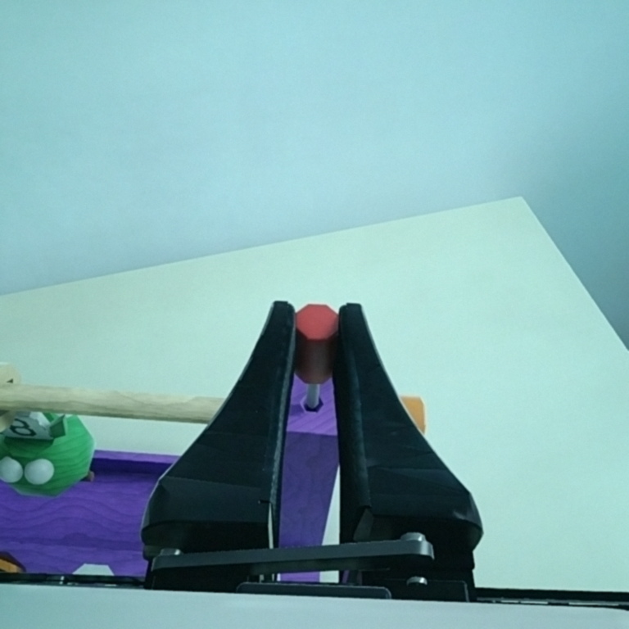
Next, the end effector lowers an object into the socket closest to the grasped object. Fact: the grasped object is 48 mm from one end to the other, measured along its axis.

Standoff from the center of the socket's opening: 1.7 mm
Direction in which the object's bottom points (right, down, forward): [-0.03, 0.62, 0.79]
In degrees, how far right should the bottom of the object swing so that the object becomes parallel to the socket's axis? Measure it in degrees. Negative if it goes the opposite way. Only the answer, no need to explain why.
-1
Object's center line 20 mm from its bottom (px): (313, 374)
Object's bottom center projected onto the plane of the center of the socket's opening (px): (311, 408)
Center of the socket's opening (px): (311, 403)
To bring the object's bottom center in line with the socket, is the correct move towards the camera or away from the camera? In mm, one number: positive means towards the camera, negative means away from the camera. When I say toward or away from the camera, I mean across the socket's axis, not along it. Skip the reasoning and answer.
-1.8
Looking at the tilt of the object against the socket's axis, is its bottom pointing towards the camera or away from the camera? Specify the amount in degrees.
3° towards
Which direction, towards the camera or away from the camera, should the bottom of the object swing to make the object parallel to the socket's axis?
Away
